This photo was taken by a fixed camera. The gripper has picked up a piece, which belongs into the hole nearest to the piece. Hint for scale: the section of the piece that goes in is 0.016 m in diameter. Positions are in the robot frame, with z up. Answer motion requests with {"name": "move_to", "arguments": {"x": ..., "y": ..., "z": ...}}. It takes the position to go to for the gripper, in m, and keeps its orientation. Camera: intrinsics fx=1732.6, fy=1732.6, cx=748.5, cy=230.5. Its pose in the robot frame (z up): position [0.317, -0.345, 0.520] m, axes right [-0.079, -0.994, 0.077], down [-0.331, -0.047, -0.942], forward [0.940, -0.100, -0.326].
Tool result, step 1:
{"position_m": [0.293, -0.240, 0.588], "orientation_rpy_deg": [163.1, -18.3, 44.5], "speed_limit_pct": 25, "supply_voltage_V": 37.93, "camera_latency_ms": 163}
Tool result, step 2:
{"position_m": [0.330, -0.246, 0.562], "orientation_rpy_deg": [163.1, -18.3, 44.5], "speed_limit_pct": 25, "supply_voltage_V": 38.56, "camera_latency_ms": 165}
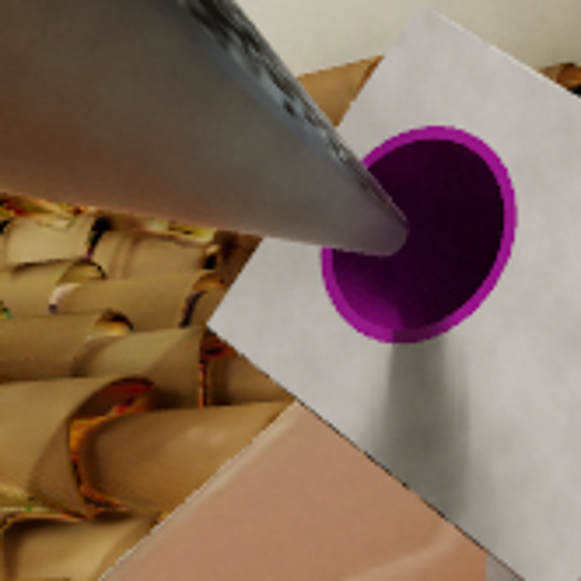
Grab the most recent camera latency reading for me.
165 ms
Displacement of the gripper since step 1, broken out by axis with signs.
[0.037, -0.006, -0.026]
